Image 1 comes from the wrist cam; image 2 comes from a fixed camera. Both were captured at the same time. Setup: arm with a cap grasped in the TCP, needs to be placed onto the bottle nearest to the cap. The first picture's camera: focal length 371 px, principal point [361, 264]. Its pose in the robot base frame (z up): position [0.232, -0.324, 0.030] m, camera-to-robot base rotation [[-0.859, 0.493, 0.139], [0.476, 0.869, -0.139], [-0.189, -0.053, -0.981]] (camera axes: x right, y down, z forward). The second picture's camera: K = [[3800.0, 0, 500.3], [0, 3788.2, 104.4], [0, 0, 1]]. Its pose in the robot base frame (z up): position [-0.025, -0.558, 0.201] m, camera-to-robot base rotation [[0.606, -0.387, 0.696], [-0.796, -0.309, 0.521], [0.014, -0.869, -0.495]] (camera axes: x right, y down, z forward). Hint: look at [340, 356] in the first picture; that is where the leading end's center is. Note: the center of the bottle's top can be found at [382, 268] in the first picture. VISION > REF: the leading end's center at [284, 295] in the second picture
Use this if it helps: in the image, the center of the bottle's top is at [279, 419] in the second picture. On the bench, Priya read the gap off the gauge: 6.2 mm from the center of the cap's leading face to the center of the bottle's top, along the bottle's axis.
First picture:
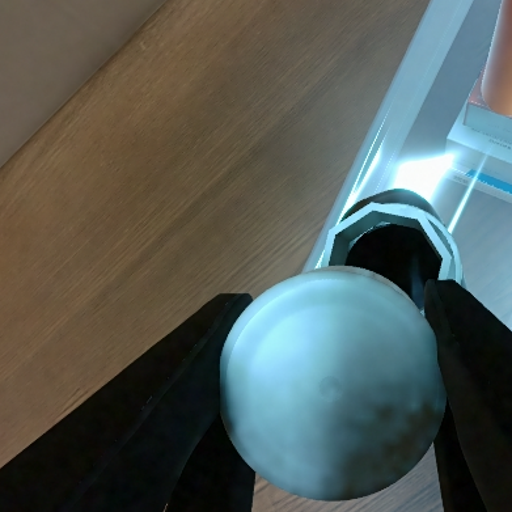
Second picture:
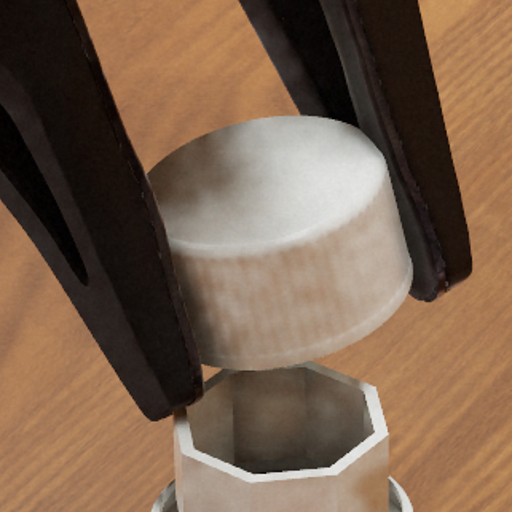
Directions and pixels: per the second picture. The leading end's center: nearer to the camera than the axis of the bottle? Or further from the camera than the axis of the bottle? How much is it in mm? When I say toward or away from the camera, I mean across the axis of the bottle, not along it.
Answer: 15.8 mm further

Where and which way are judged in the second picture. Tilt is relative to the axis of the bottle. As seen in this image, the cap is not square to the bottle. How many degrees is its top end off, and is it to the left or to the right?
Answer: 11 degrees, to the left

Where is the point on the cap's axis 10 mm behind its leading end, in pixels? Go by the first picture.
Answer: [334, 374]

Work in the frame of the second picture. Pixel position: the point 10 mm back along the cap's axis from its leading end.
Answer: [266, 221]

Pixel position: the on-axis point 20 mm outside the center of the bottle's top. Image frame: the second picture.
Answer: [277, 266]

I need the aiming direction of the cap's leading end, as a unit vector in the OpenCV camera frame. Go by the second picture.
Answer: [0.17, 0.85, 0.50]

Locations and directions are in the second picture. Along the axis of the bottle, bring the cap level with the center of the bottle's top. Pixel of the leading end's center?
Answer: [285, 340]

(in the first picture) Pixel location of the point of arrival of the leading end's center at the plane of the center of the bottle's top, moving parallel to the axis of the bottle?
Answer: [348, 349]
